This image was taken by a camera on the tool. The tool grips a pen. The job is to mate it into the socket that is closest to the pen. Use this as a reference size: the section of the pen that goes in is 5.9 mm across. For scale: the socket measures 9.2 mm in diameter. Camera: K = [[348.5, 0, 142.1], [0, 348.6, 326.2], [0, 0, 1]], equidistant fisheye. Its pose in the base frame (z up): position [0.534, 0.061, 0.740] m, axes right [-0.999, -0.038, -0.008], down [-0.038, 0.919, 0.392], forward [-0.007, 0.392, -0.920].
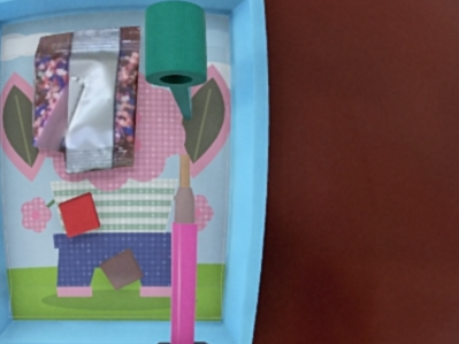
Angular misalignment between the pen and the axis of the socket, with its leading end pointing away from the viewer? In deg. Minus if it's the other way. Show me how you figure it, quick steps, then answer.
If it were straight, the pen would be seen about 85° from end-on
It's seen about 83° from end-on
Its rear end leans 85 - 83 = 2° toward the viewer, so its leading end points away from the viewer
=> 2

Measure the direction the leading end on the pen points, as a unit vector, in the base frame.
[0.05, -1.00, -0.03]

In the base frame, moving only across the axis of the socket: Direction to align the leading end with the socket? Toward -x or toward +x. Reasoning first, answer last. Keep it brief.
Move to the right ≈ -2.2 mm, along [-0.99, -0.04, 0.10]
Move away from the viewer ≈ 2.6 mm, along [-0.10, 0.00, -1.00]
x: -2.2 × -0.99 + 2.6 × -0.1 = 1.9 mm
=> +x

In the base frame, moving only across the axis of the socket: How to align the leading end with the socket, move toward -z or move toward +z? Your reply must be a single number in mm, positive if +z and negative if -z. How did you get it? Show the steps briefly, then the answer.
Move to the right ≈ -2.2 mm, along [-0.99, -0.04, 0.10]
Move away from the viewer ≈ 2.6 mm, along [-0.10, 0.00, -1.00]
z: -2.2 × 0.1 + 2.6 × -1.0 = -2.8 mm
=> -2.8

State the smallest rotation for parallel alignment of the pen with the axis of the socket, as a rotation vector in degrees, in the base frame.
[-1, 0, -1]

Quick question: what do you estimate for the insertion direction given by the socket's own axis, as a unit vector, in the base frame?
[0.04, -1.00, 0.00]
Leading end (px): (184, 155)
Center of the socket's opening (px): (176, 79)
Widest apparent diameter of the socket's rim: 33 px
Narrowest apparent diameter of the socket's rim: 9 px
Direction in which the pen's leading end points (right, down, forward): [-0.01, -0.93, -0.37]
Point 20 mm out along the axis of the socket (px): (176, 145)

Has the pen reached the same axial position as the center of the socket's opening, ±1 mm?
No
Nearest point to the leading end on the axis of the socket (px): (176, 155)
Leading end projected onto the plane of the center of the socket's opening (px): (184, 77)
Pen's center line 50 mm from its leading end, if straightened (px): (180, 325)
